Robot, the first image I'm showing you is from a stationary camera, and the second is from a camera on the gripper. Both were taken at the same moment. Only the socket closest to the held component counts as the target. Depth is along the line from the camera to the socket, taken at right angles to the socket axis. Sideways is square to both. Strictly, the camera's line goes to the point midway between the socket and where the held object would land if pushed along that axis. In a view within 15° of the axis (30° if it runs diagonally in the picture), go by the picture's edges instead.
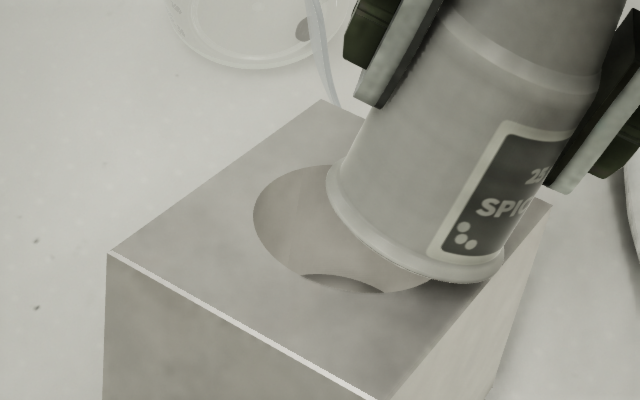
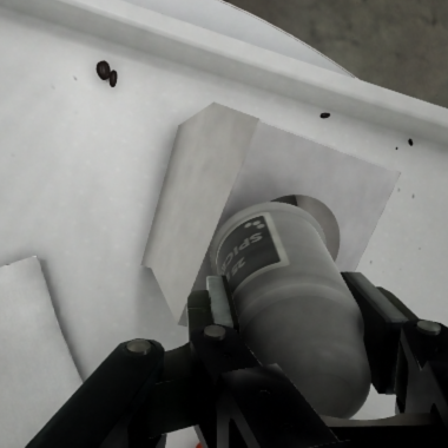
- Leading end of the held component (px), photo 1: (412, 222)
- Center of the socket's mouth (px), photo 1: (354, 224)
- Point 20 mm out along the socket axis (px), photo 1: (368, 155)
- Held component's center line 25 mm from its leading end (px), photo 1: (461, 135)
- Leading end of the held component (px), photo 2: (267, 251)
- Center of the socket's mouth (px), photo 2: (288, 250)
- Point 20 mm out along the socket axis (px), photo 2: (312, 271)
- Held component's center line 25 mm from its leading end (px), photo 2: (280, 289)
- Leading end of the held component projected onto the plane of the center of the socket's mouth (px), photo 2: (259, 244)
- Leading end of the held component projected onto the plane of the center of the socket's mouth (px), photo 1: (405, 247)

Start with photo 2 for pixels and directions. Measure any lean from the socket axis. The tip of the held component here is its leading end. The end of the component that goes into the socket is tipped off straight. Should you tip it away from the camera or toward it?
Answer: toward

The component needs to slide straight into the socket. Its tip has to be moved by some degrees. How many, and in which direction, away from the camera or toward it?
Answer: 6 degrees, toward the camera.

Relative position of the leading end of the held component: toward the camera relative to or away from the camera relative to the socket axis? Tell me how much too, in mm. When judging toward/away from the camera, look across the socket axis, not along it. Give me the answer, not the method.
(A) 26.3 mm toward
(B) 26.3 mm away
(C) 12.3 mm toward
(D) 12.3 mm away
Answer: C

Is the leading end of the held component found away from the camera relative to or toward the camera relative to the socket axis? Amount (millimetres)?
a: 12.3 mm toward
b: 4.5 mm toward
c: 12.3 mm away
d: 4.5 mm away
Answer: a

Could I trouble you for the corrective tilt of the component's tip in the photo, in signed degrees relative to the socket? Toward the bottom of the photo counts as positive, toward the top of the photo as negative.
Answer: +14°

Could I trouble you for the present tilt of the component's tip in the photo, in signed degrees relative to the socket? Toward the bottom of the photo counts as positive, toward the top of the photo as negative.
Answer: -14°

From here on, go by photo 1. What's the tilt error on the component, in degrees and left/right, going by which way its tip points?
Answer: 14° left

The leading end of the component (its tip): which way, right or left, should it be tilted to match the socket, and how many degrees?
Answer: Right, 14°
